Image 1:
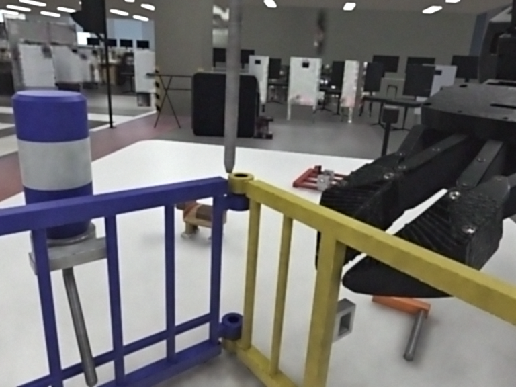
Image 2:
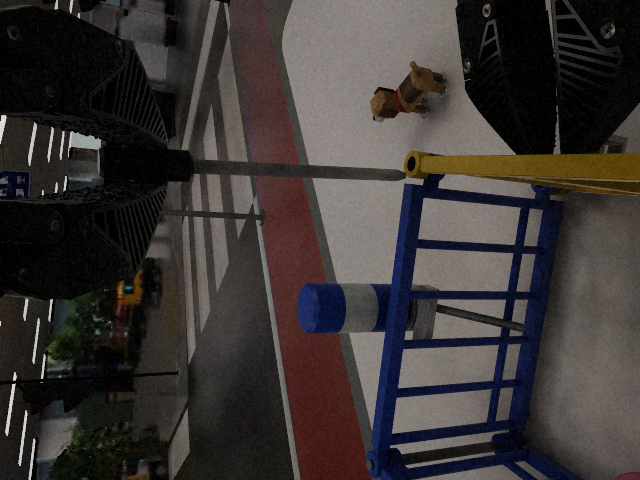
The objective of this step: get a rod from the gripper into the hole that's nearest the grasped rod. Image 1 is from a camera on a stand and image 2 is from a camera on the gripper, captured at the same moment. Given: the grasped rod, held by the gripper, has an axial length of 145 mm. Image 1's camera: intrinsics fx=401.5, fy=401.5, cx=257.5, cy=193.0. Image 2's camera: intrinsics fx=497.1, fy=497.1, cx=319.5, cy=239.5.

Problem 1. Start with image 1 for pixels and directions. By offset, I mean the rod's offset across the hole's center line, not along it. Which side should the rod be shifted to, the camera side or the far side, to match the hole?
The far side, 1.9 mm.
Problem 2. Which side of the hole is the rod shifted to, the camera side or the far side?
The camera side, 1.9 mm.
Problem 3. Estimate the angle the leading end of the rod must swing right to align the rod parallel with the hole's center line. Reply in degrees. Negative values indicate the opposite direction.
0
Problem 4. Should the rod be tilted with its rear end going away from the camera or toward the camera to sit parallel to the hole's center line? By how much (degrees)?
Away, 6 degrees
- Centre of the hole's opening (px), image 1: [241, 175]
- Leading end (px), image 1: [229, 172]
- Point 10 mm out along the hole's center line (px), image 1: [241, 157]
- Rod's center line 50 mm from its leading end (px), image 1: [233, 73]
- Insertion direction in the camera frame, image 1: [-0.06, 0.95, 0.32]
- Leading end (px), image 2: [404, 175]
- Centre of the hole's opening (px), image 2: [411, 164]
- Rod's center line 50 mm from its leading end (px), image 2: [319, 171]
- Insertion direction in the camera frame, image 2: [0.92, 0.05, 0.40]
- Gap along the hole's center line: 1.9 mm
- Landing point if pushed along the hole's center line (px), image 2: [407, 176]
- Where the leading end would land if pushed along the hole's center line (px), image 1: [228, 175]
